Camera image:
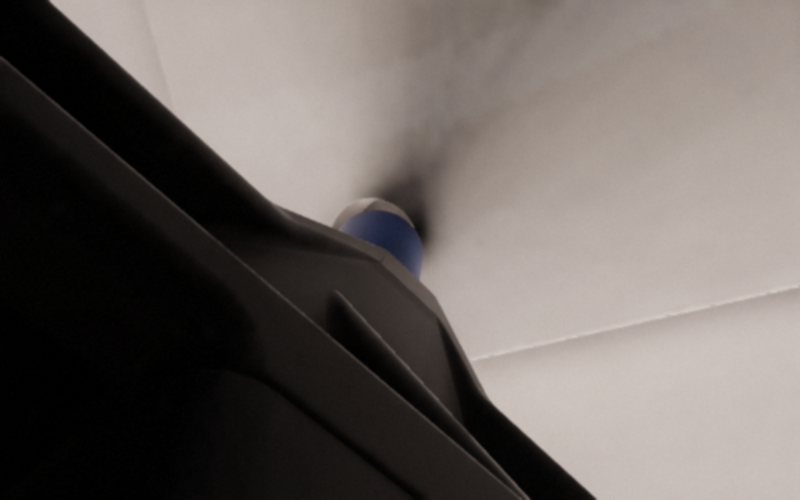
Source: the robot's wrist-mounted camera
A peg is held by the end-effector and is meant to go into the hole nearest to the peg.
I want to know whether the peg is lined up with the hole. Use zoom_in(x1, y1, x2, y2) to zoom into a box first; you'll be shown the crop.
zoom_in(270, 150, 480, 360)
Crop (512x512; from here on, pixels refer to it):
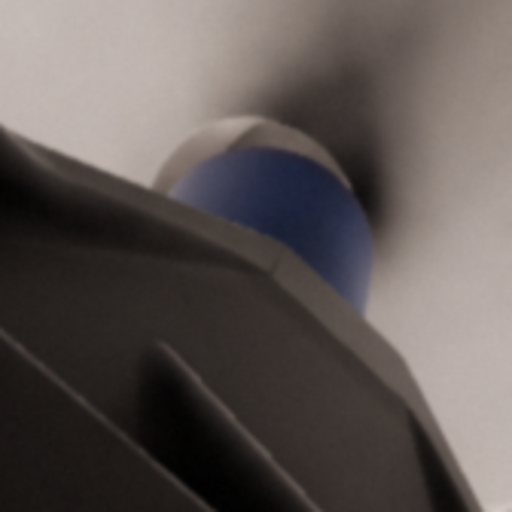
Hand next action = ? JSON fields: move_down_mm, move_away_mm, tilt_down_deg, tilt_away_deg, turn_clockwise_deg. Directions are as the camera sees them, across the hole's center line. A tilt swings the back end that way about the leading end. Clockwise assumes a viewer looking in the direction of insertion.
{"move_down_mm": -1.6, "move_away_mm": 2.4, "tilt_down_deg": -18, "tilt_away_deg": 6, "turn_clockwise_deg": 0}
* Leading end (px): (263, 250)
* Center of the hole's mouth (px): (249, 232)
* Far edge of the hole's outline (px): (149, 264)
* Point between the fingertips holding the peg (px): (204, 396)
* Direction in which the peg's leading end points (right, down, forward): [0.08, -0.36, 0.93]
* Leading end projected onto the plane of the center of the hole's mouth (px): (285, 242)
